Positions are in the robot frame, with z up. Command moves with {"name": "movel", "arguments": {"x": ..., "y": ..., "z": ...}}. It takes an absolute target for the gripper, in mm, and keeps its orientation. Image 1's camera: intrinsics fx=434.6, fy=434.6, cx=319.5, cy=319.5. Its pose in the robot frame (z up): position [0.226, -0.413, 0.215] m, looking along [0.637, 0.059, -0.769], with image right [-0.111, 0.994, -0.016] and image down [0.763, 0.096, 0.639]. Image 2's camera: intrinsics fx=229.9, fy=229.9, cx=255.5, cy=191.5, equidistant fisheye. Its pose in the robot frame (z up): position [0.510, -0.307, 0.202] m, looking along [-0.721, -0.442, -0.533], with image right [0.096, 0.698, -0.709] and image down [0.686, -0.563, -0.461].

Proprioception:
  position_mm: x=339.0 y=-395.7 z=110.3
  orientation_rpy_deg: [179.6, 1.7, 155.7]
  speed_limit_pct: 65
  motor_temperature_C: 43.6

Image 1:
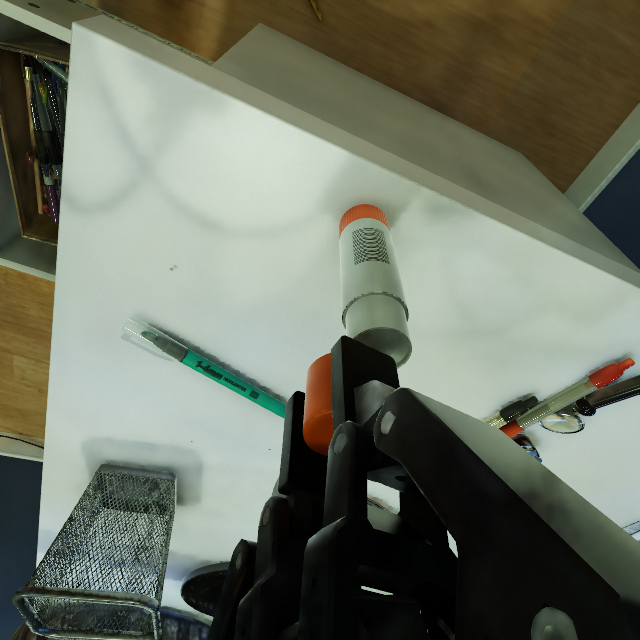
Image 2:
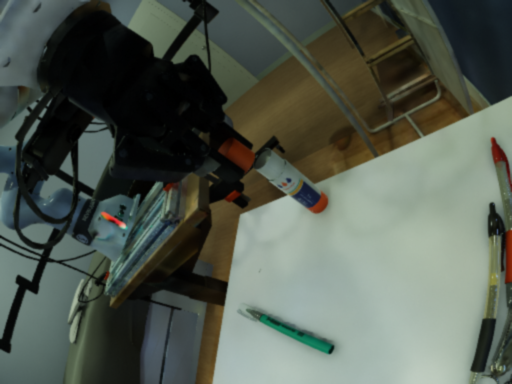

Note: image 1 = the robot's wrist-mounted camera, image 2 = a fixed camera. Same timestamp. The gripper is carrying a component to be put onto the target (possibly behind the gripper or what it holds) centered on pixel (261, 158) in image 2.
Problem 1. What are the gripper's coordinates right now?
x=339.0 y=-395.7 z=110.3
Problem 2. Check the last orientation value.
[179.6, 1.7, 155.7]
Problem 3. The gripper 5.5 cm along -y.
{"name": "movel", "arguments": {"x": 339.0, "y": -450.7, "z": 110.3}}
